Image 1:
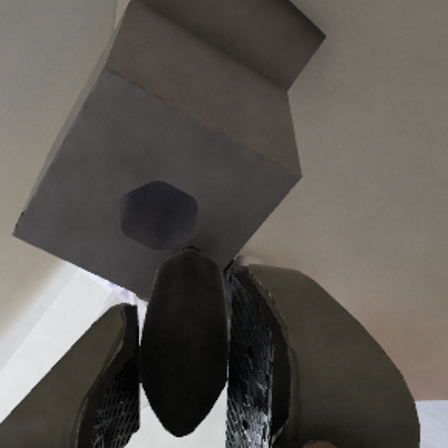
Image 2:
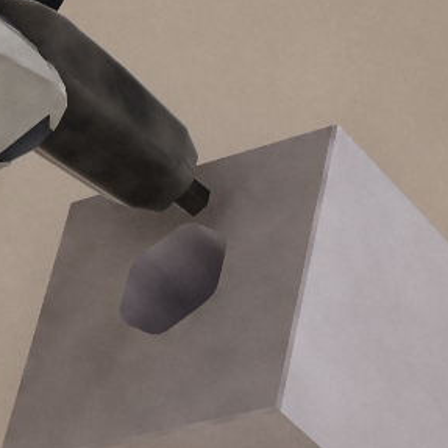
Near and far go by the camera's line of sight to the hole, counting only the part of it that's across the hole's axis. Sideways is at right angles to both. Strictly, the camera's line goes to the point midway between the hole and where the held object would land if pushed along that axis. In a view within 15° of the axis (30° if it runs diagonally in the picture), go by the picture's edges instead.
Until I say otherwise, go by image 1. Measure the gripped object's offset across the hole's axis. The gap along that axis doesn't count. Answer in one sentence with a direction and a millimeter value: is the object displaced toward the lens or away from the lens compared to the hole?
It is displaced 8.7 mm away from the lens.
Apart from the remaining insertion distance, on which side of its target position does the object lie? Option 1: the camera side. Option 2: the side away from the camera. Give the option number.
2
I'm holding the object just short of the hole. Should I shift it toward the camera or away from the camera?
I should shift it toward the camera.
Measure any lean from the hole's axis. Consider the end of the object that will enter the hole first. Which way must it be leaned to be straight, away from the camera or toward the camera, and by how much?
Toward the camera, 5.2°
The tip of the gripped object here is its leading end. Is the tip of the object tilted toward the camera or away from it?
away
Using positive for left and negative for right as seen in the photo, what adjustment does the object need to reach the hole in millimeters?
+9.1 mm
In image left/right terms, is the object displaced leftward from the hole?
No
